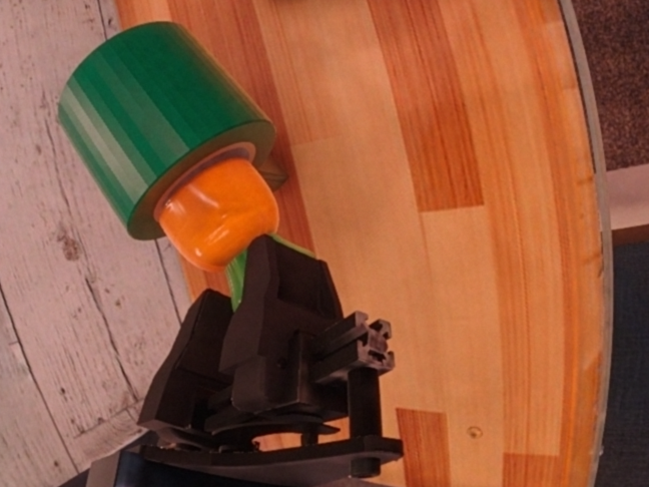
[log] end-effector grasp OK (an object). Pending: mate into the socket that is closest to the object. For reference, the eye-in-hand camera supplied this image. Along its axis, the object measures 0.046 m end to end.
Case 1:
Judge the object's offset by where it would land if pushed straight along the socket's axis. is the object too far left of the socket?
yes
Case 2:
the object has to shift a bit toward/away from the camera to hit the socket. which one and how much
away, 2.6 mm
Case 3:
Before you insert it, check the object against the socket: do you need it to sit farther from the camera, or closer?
Farther
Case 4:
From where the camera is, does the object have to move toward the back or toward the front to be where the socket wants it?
back
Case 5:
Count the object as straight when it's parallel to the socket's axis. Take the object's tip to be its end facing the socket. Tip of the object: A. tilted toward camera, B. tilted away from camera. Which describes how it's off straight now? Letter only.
B
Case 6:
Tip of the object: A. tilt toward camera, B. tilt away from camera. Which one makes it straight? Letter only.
A
